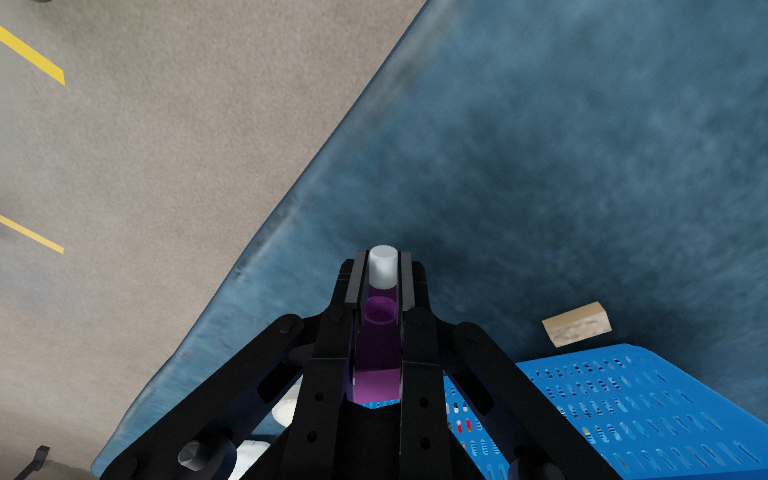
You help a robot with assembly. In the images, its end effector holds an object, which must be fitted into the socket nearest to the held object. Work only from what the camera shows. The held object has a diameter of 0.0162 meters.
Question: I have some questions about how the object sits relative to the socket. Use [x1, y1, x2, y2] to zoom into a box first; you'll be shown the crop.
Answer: [300, 210, 440, 350]
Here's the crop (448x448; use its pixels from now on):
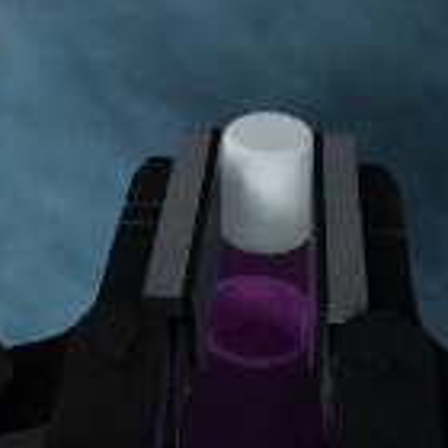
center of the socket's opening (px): [256, 317]
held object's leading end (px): [265, 224]
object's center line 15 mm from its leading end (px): [268, 151]
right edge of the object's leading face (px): [312, 226]
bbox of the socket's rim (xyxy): [204, 281, 308, 358]
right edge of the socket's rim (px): [309, 322]
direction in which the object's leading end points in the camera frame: [-0.04, 0.88, 0.48]
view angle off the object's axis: 52°
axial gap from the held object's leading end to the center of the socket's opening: 25 mm
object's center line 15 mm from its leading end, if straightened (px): [271, 152]
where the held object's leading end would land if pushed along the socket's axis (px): [257, 327]
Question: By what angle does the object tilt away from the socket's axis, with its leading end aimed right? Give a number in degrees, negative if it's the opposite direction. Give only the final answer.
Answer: +2
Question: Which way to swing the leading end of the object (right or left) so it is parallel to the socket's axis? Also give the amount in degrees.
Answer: left, 2°
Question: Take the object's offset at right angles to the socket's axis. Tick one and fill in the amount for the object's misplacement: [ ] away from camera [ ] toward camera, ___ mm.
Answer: Toward camera, 3 mm
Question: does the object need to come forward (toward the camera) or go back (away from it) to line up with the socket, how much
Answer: back, 3 mm
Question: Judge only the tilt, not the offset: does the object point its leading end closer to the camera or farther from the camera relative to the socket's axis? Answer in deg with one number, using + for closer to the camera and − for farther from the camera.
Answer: +1
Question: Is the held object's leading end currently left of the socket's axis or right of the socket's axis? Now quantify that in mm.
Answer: 0 mm
